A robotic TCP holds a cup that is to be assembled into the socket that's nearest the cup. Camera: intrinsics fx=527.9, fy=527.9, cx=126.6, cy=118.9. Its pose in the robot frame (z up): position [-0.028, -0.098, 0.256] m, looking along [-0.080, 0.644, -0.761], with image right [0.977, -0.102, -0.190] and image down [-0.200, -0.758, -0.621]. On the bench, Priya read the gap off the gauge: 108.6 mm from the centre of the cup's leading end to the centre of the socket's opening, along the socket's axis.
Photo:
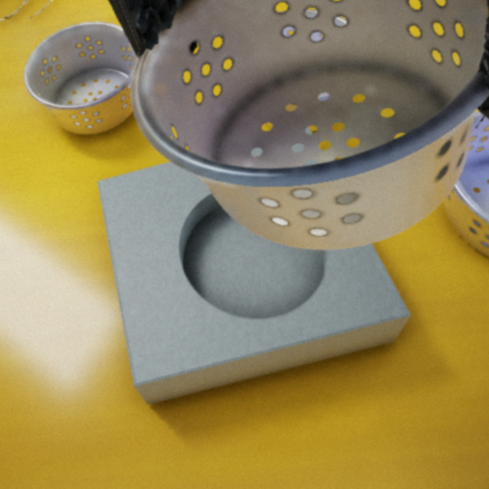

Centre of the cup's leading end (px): x=325, y=146
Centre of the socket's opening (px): x=250, y=245
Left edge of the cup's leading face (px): x=211, y=157
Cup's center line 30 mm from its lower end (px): x=300, y=57
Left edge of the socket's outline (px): x=179, y=237
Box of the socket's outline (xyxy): [179, 183, 327, 318]
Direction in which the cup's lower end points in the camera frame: [0.41, 0.67, 0.62]
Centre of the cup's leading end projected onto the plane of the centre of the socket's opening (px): x=299, y=302
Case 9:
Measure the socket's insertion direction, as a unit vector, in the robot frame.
[0.00, 0.00, -1.00]
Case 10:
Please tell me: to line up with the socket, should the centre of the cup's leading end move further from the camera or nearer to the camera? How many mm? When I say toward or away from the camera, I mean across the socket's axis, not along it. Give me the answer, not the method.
Further, 22.3 mm
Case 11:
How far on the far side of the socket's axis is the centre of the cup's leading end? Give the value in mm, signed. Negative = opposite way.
-22.3
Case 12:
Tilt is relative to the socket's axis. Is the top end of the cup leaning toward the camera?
No
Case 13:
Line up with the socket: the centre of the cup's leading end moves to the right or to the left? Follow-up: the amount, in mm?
Left, 21.0 mm
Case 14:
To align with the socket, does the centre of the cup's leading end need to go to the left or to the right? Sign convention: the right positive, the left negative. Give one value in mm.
-21.0
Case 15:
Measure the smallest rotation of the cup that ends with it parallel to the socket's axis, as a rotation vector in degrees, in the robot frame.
[9, 13, 0]
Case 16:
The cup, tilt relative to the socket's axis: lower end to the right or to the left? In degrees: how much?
Right, 14.7°
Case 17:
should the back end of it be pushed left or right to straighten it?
right
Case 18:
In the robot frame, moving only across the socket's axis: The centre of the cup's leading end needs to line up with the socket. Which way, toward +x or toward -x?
-x
